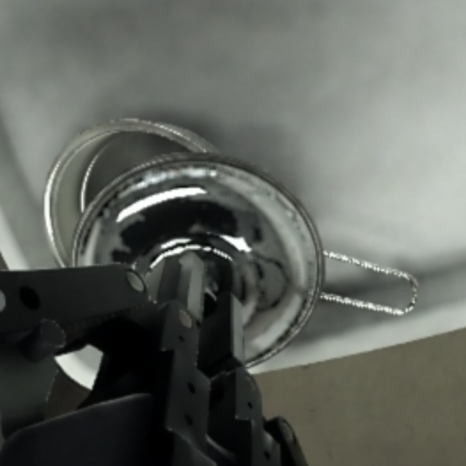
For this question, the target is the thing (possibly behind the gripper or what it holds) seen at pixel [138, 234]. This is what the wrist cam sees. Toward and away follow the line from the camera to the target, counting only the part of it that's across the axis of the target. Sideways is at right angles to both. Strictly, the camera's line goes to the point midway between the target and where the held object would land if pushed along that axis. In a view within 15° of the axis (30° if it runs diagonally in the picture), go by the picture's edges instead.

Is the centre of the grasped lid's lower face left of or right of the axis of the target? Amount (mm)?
Right, 28.0 mm
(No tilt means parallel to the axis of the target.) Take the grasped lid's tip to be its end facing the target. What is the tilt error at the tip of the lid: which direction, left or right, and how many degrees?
Left, 13°
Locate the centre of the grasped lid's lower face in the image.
[196, 275]
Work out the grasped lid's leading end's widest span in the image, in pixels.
255 px
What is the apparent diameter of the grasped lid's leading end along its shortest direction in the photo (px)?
221 px
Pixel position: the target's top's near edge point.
[207, 150]
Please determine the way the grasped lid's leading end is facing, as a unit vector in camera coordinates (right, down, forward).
[0.08, -0.37, 0.92]
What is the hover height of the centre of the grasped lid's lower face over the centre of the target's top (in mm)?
23.2 mm
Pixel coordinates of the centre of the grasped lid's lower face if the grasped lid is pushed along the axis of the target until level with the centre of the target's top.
[214, 250]
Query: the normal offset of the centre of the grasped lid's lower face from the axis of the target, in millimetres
33.9 mm
